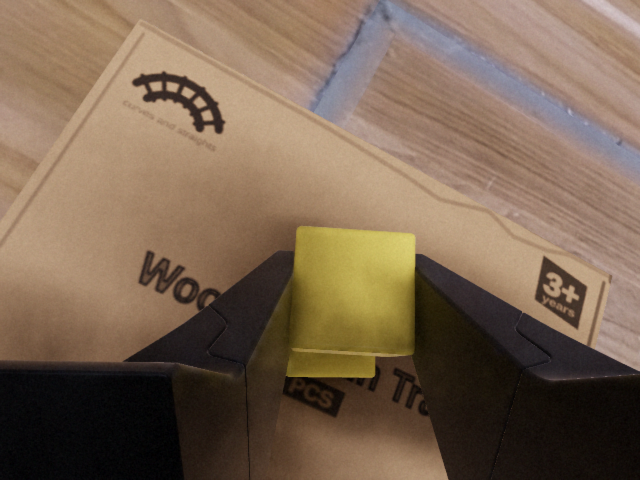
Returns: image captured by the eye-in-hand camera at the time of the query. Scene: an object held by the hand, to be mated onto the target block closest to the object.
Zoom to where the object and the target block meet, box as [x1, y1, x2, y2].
[160, 100, 440, 380]
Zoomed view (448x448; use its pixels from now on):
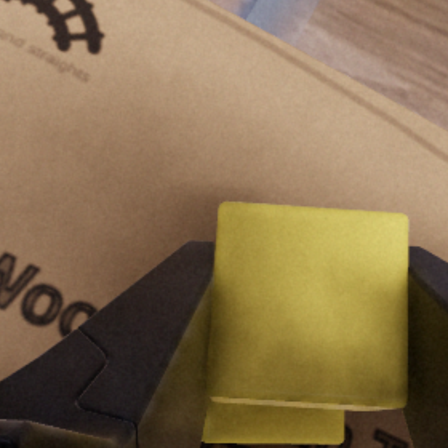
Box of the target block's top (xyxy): [201, 290, 346, 445]
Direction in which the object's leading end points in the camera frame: [-0.04, 0.26, 0.97]
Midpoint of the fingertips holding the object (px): x=287, y=277
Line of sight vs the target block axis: 16°
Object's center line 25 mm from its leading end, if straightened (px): x=351, y=311
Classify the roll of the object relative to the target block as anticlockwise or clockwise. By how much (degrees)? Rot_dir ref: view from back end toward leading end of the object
Clockwise, 2°
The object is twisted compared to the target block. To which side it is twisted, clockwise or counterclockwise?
Clockwise
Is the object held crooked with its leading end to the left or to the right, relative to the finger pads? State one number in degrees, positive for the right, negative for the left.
0
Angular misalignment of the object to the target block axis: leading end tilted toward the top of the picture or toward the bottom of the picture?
Down
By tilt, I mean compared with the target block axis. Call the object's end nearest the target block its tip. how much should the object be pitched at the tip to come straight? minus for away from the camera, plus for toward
+12°
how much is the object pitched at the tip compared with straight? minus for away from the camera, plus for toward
-12°
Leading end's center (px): x=294, y=325
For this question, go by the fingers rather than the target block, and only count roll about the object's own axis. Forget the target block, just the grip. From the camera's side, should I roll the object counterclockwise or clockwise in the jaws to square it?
counterclockwise
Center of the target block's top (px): x=277, y=368
